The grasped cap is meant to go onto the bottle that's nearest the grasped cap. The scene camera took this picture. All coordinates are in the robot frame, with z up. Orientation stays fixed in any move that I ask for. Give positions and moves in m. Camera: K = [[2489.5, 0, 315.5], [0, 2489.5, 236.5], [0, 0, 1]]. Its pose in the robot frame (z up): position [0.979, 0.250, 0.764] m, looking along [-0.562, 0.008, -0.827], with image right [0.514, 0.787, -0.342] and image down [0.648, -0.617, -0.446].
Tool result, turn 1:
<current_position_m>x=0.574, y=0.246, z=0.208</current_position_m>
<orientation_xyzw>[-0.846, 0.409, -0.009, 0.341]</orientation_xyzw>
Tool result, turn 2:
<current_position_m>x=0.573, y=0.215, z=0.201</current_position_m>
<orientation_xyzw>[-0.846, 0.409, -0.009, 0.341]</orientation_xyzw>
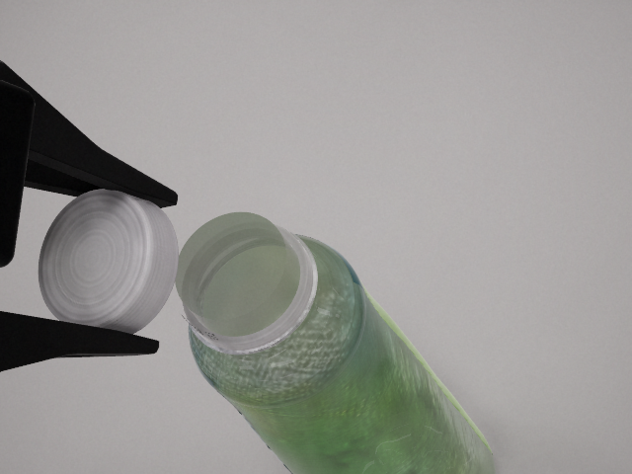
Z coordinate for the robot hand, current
0.201
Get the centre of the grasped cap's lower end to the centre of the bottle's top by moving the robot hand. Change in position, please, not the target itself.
x=0.002, y=0.024, z=-0.029
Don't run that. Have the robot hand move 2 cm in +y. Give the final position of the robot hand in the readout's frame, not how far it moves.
x=0.573, y=0.235, z=0.201
